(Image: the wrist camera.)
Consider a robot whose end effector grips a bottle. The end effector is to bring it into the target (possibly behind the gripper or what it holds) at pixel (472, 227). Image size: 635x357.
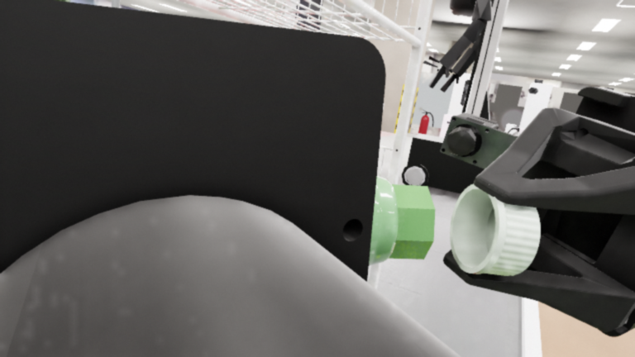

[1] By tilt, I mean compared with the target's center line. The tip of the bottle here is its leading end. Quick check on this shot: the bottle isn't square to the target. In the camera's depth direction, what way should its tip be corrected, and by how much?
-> Away from the camera, 2°

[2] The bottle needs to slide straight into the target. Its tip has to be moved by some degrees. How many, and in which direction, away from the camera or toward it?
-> 2 degrees, away from the camera.

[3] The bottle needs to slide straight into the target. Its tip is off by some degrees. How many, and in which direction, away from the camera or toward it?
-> 2 degrees, toward the camera.

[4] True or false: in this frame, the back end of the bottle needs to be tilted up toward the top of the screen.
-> True
